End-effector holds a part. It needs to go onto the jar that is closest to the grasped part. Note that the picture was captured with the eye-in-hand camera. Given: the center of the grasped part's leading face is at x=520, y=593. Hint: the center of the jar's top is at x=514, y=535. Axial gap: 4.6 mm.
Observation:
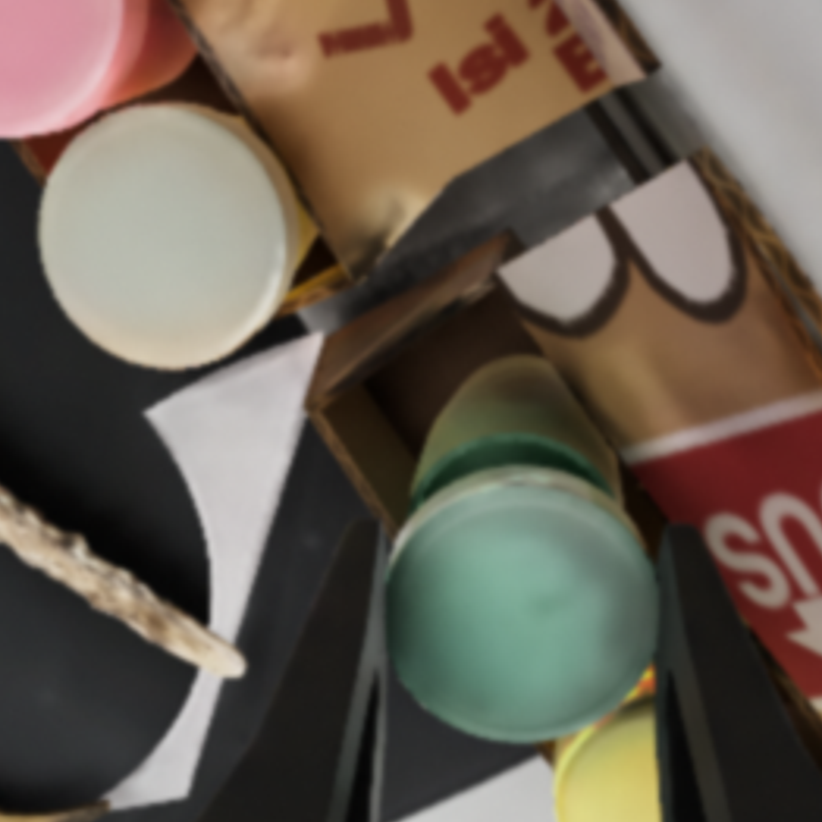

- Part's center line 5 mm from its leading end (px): x=521, y=607
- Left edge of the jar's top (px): x=405, y=526
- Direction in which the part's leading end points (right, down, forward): [-0.06, 0.02, 1.00]
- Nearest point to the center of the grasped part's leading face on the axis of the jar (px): x=513, y=549
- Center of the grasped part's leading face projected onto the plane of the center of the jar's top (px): x=521, y=577
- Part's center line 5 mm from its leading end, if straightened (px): x=519, y=610
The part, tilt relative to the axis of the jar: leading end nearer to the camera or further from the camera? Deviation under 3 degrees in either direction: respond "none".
Further
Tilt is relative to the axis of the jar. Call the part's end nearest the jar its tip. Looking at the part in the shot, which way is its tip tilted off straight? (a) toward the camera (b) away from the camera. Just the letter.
b
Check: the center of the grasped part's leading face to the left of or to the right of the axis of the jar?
Right
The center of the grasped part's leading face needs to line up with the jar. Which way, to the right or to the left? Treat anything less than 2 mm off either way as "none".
none
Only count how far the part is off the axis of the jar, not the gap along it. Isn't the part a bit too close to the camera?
No
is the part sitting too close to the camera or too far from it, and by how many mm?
too far from the camera, 5.4 mm
